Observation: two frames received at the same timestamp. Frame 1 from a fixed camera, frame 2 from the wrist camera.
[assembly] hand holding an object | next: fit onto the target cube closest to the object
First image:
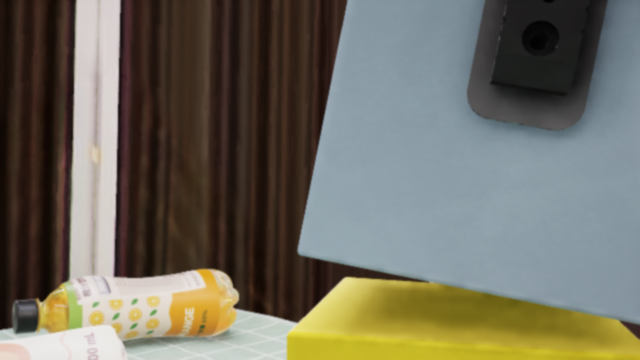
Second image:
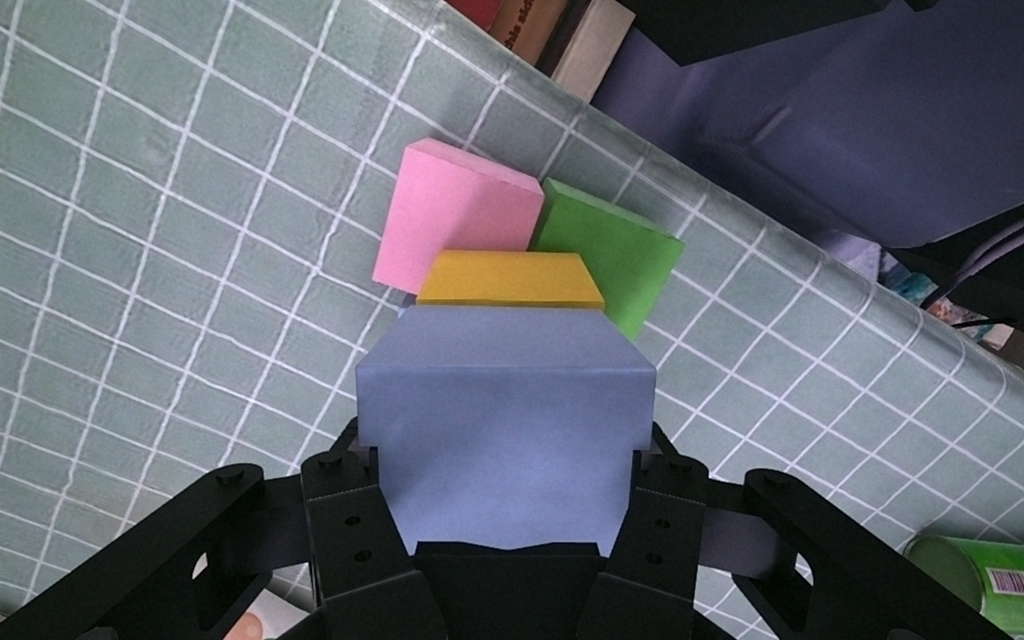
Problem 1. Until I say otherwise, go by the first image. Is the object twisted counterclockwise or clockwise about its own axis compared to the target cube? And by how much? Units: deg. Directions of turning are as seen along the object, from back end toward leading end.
0°

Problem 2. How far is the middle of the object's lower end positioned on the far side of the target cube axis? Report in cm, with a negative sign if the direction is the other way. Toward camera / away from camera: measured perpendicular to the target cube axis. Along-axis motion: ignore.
+0.17

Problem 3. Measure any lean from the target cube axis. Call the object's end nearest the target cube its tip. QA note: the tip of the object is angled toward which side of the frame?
Left

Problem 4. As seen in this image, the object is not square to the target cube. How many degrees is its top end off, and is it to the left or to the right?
9 degrees, to the right
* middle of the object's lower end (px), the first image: (464, 270)
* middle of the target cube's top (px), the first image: (464, 306)
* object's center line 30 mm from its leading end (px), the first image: (488, 150)
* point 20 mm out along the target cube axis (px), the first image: (466, 224)
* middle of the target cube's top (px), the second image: (508, 384)
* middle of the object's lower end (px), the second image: (504, 395)
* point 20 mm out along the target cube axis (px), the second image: (509, 412)
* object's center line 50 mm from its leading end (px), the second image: (504, 462)
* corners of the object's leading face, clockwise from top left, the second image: (410, 303), (601, 308), (590, 479), (413, 477)
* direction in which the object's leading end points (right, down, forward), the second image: [-0.02, -0.23, 0.97]
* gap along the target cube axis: 0.84 cm
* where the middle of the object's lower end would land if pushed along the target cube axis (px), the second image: (504, 384)
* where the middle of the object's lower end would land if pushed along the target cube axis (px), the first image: (463, 304)

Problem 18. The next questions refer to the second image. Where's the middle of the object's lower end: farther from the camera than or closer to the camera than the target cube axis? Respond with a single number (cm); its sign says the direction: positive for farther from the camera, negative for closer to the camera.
+0.01
